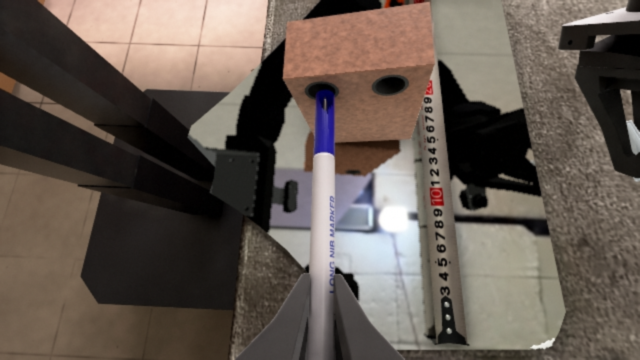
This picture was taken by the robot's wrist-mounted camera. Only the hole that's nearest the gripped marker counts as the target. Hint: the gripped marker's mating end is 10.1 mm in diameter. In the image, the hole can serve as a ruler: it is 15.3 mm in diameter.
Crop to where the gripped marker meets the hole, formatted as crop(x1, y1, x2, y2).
crop(260, 50, 360, 150)
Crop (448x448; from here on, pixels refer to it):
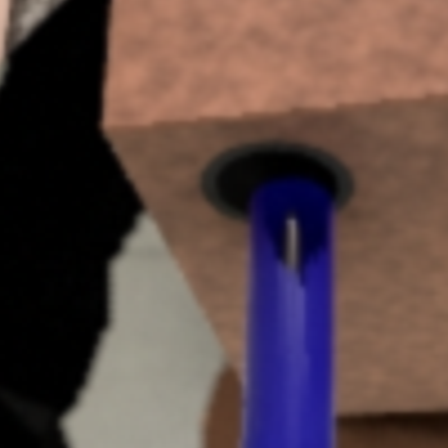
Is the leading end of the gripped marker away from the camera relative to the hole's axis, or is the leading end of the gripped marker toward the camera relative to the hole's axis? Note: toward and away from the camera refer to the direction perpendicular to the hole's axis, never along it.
Toward
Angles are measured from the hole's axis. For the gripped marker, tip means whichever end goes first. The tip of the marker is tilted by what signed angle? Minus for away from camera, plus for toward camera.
-11°
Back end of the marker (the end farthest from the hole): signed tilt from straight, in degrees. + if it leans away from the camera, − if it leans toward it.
-11°
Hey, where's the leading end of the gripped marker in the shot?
(291, 206)
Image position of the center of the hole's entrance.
(276, 187)
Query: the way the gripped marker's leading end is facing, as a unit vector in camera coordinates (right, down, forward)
[0.02, -0.91, 0.42]
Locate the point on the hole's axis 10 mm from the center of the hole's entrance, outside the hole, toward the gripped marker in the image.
(274, 260)
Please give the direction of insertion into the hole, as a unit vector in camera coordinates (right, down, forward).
[0.03, -0.97, 0.24]
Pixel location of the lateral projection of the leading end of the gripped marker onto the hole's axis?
(275, 215)
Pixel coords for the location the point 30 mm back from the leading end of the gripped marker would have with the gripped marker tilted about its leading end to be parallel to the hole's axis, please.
(284, 438)
